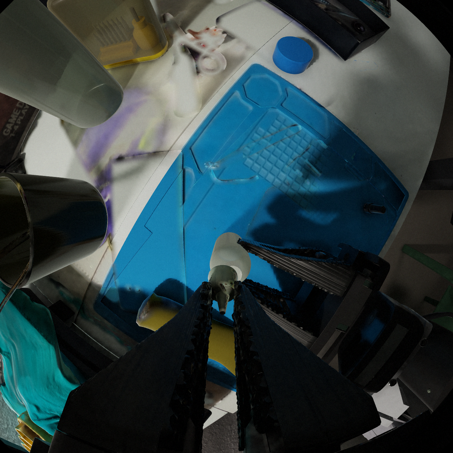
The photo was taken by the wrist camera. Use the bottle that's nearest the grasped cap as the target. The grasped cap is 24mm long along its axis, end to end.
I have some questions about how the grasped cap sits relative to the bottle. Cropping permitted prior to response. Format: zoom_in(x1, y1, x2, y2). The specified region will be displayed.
zoom_in(170, 210, 280, 320)
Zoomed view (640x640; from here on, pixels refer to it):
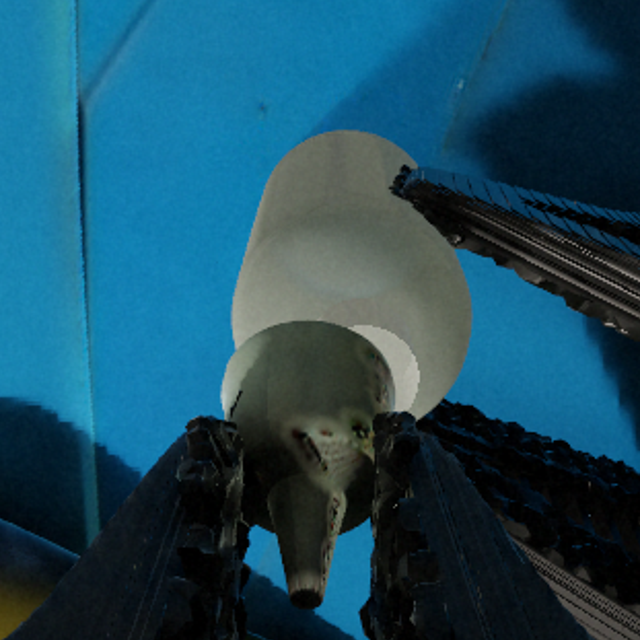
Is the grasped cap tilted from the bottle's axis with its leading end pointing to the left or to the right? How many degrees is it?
0 deg
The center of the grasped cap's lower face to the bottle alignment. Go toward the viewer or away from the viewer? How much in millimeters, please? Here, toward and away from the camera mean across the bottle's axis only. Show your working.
Leading end at (308, 388), bottle at (362, 379)
Gap along the axis ≈ 10.9 mm
Pushed straight on, it lands at (310, 348)
Its miss has a component of 32.2 px toward the viewer
Scale that way ≈ 9.92 px/mm
Offset = 32.2 / 9.92 = 3.2 mm
Final answer: away, 3.2 mm
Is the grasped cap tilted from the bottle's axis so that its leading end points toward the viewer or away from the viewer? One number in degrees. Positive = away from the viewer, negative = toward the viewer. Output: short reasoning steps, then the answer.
If it were straight, the grasped cap would be seen about 20° from end-on
It's seen about 40° from end-on
Its tail end leans 40 - 20 = 20° away from the viewer, so its leading end points toward the viewer
Final answer: -20
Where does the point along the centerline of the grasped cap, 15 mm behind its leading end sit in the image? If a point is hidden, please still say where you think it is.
(306, 512)
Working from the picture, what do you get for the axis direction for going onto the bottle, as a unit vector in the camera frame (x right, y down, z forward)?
[0.00, -0.12, 0.99]
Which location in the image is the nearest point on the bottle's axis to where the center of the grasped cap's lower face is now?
(366, 421)
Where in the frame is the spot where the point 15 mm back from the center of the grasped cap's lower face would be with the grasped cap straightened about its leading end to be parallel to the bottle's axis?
(305, 457)
